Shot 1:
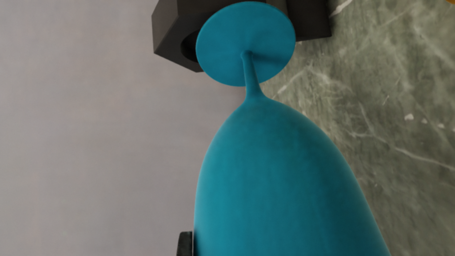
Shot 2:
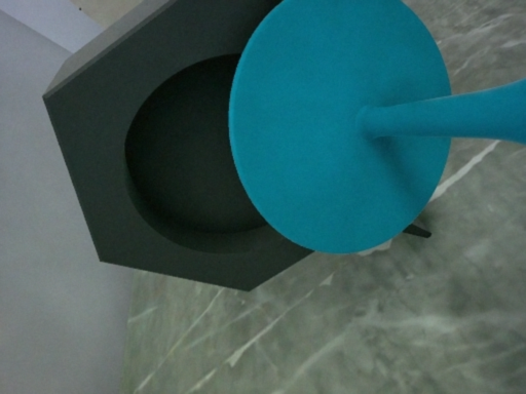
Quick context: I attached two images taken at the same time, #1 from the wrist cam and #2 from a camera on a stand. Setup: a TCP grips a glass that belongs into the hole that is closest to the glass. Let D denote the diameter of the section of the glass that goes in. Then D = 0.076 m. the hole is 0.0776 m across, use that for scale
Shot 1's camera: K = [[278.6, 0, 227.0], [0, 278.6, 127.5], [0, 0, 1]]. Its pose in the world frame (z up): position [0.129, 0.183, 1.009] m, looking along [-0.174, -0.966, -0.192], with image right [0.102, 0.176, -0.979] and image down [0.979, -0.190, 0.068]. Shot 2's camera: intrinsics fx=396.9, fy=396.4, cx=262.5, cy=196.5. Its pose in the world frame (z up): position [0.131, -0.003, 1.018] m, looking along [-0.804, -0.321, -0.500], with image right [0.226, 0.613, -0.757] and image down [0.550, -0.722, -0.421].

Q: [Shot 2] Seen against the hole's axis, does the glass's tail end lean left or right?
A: Right
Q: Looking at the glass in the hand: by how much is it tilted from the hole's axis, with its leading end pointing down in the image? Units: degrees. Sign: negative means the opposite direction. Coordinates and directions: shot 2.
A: +24
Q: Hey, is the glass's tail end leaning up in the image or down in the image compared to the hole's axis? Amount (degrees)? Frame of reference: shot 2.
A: Up, 24°
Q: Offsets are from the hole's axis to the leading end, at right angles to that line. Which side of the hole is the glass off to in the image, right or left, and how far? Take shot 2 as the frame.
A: Right, 29.6 mm
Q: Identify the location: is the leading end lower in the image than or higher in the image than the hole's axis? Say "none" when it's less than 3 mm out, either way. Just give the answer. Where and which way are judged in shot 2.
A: Higher
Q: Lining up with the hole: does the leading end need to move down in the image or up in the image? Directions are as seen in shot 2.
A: Down
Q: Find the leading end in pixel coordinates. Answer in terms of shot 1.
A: (245,48)
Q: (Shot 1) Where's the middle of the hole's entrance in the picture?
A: (223,47)
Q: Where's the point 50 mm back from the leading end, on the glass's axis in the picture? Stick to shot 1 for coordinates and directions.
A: (254,95)
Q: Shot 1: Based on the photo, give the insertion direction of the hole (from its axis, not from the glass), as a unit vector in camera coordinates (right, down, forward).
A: [-0.10, -0.98, 0.17]
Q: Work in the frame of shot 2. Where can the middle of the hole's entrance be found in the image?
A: (241,168)
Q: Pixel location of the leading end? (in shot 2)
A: (352,124)
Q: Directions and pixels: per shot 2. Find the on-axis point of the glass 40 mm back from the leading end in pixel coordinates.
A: (476,115)
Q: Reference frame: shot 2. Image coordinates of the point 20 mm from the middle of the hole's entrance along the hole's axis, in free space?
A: (253,200)
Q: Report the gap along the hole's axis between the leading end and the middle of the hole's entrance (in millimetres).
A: 19.6 mm
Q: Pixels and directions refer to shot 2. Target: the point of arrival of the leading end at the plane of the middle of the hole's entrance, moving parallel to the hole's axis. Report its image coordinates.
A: (327,100)
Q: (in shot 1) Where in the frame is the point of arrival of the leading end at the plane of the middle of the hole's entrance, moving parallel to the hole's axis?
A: (242,25)
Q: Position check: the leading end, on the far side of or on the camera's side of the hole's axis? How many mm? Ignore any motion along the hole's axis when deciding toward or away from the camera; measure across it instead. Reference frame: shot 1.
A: Camera's side, 32.5 mm
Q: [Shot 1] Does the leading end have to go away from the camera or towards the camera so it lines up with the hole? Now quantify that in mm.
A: Away, 32.5 mm
